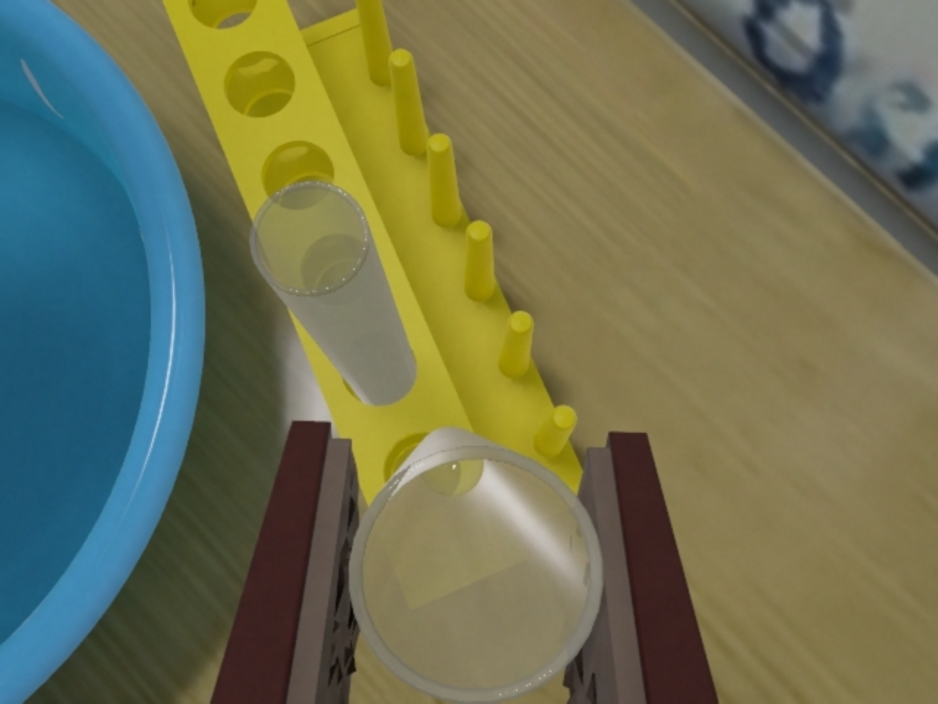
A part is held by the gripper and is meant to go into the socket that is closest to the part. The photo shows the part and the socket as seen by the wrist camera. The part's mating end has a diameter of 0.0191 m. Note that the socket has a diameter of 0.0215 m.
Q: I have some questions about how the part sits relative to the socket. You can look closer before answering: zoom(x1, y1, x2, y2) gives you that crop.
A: zoom(360, 340, 580, 560)
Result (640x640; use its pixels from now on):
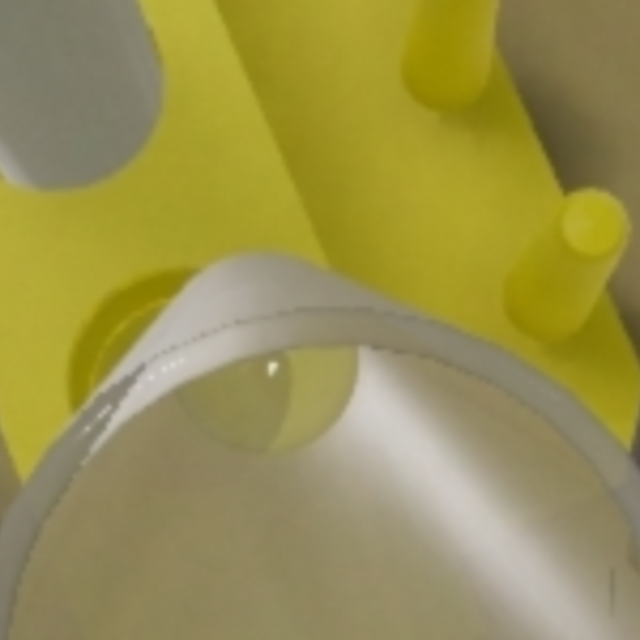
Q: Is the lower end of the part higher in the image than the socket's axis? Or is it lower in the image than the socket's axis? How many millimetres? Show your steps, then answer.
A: Bottom at (262, 353), socket at (179, 379)
Gap along the axis ≈ 2.6 mm
Pushed straight in, it lands at (263, 355)
Its miss has a component of 24.1 px toward the top of the picture
Scale that way ≈ 10.46 px/mm
Offset = 24.1 / 10.46 = 2.3 mm
Final answer: 2.3 mm higher
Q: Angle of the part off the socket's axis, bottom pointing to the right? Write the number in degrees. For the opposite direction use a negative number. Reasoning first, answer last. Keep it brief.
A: Bottom at (262, 353)
50 mm back along its center line: (269, 381)
If it were straight, that would be at (244, 296)
The difference has a component of 24.7 px to the right
At about 12.81 px/mm, that's 24.7 / 12.81 = 1.9 mm
Its rear end leans asin(1.9 / 50) = 2° that way, so its bottom points to the left
Final answer: -2
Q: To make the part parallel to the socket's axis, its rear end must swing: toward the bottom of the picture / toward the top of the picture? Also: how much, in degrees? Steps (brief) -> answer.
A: Bottom at (262, 353)
50 mm back along its center line: (269, 381)
If it were straight, that would be at (244, 296)
The difference has a component of 84.6 px toward the bottom of the picture
At about 12.83 px/mm, that's 84.6 / 12.83 = 6.6 mm
Its rear end leans asin(6.6 / 50) = 8° that way, so its bottom points toward the top of the picture
Final answer: 8° up
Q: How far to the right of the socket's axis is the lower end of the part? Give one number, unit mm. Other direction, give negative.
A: +8.1
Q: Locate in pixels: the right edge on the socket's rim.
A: (293, 379)
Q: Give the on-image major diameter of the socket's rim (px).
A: 229
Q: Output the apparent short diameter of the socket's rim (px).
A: 224
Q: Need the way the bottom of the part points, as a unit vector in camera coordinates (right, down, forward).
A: [-0.03, 0.07, 1.00]
